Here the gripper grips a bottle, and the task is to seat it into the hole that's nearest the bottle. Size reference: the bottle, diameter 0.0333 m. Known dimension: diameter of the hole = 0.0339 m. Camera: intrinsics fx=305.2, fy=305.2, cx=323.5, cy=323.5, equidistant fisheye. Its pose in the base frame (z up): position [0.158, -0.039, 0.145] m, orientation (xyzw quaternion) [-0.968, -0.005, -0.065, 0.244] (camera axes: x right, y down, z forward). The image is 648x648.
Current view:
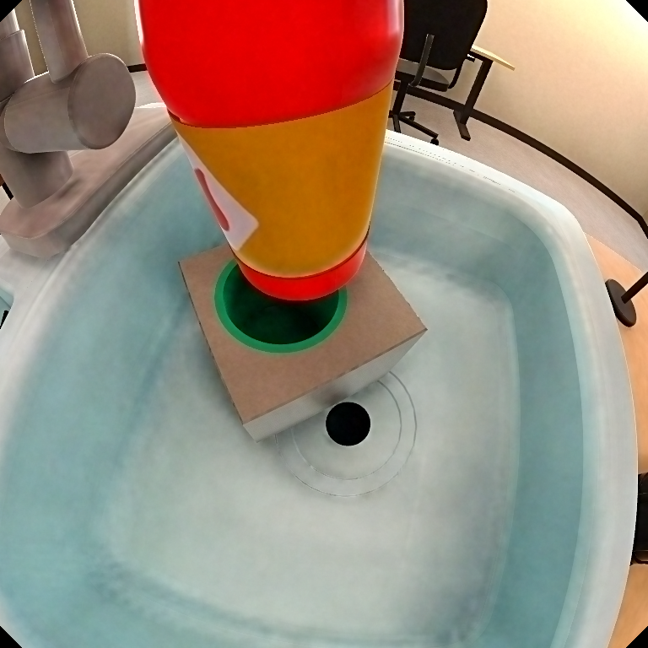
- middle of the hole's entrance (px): [280, 290]
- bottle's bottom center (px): [300, 244]
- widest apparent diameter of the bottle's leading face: 126 px
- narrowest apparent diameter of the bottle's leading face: 104 px
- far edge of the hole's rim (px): [284, 247]
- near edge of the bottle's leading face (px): [299, 303]
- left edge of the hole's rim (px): [223, 288]
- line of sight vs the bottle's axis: 34°
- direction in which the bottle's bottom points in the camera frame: [0.01, 0.32, 0.95]
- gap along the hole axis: 15 mm
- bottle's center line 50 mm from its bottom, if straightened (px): [326, 42]
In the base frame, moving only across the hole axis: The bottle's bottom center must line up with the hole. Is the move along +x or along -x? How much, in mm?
-x, 5 mm
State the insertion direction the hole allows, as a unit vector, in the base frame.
[0.00, 0.00, -1.00]
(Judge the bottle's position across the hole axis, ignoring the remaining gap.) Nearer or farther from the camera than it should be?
farther
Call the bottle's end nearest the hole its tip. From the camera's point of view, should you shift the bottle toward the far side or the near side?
The near side
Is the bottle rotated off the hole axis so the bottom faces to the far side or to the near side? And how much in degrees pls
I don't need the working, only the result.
far side, 9°
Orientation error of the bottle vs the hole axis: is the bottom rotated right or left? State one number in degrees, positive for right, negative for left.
+8
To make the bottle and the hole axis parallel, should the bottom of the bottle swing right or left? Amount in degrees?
left, 8°
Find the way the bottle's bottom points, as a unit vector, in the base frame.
[0.14, 0.16, -0.98]
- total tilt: 12°
